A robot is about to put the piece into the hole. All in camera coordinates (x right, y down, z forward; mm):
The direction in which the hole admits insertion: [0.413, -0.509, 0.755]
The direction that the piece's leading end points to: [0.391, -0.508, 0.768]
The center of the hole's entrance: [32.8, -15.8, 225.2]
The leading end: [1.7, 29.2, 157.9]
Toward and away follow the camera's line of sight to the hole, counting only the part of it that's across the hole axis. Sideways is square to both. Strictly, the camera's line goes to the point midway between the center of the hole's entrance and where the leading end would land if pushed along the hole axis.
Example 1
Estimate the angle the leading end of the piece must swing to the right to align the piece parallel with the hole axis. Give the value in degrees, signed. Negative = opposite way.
1
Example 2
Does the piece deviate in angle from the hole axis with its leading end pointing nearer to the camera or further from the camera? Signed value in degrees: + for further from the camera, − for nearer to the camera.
1
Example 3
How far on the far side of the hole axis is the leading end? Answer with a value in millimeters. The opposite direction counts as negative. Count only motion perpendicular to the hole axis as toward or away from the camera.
-2.3
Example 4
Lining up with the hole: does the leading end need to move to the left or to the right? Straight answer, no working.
left
